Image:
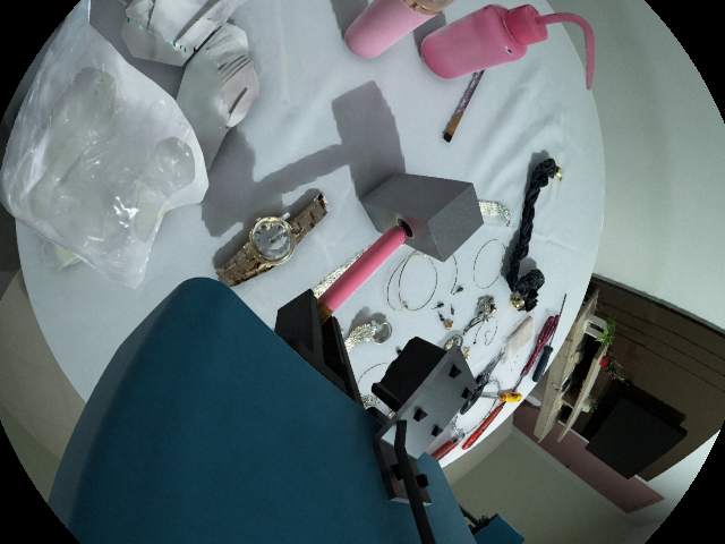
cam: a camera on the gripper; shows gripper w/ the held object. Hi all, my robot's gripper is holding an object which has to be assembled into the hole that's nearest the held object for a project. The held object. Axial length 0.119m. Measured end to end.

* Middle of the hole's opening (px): (405, 227)
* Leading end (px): (402, 229)
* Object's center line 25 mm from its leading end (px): (377, 254)
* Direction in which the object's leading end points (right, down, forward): [0.68, -0.68, 0.28]
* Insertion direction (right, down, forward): [0.75, -0.64, 0.16]
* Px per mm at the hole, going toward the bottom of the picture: 1.5
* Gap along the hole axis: 1.9 mm
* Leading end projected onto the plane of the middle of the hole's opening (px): (404, 227)
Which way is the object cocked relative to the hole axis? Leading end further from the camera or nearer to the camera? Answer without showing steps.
Further
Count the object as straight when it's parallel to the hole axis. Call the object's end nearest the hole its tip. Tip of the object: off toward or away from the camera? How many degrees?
Away, 7.6°
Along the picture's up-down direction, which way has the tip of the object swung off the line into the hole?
Upward
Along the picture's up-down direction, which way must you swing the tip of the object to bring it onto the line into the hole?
Downward
